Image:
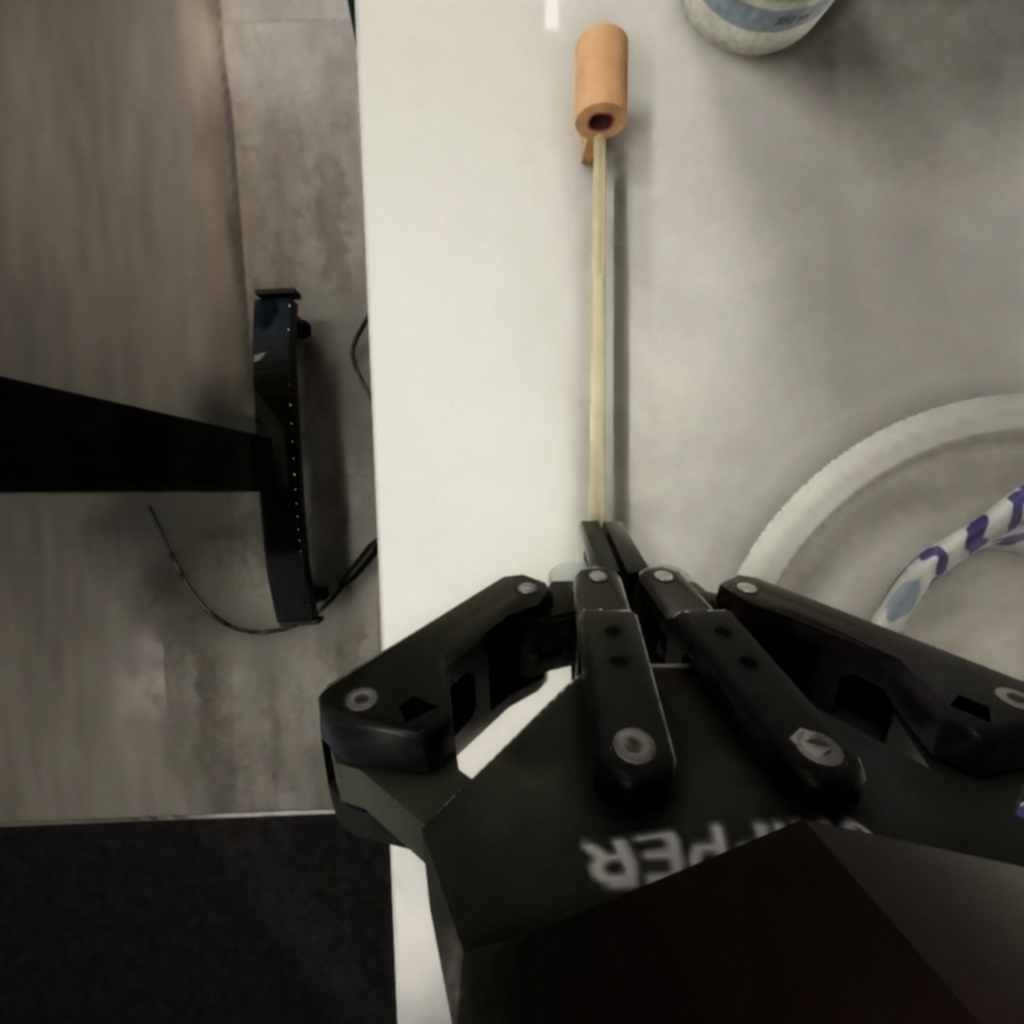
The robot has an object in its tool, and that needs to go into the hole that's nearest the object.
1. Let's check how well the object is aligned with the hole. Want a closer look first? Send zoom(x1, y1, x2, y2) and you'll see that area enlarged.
zoom(540, 90, 670, 220)
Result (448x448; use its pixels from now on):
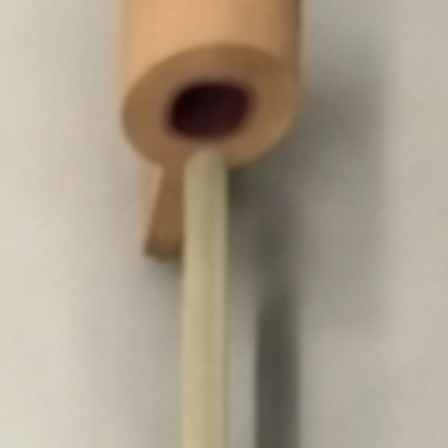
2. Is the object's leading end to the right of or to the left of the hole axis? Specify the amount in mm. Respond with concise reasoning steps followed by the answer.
Leading end at (206, 159), hole at (208, 110)
Gap along the axis ≈ 2.2 mm
Pushed straight in, it lands at (206, 136)
Its miss has a component of 1.6 px left
Scale that way ≈ 10.48 px/mm
Offset = 1.6 / 10.48 = 0.2 mm
Final answer: left, 0.2 mm
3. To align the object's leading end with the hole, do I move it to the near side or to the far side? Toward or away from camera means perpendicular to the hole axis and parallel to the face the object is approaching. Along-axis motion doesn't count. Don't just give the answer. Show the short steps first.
Leading end at (206, 159), hole at (208, 110)
Gap along the axis ≈ 2.2 mm
Pushed straight in, it lands at (206, 136)
Its miss has a component of 25.4 px to the far side
Scale that way ≈ 7.41 px/mm
Offset = 25.4 / 7.41 = 3.4 mm
Final answer: near side
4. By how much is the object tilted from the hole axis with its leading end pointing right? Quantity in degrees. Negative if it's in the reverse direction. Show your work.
Leading end at (206, 159)
20 mm back along its center line: (205, 364)
If it were straight, that would be at (203, 367)
The difference has a component of 1.3 px right
At about 10.3 px/mm, that's 1.3 / 10.3 = 0.1 mm
Its back end leans asin(0.1 / 20) = 0° that way
Final answer: 0
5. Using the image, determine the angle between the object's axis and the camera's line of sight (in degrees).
54 deg
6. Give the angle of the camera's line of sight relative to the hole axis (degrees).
55 deg
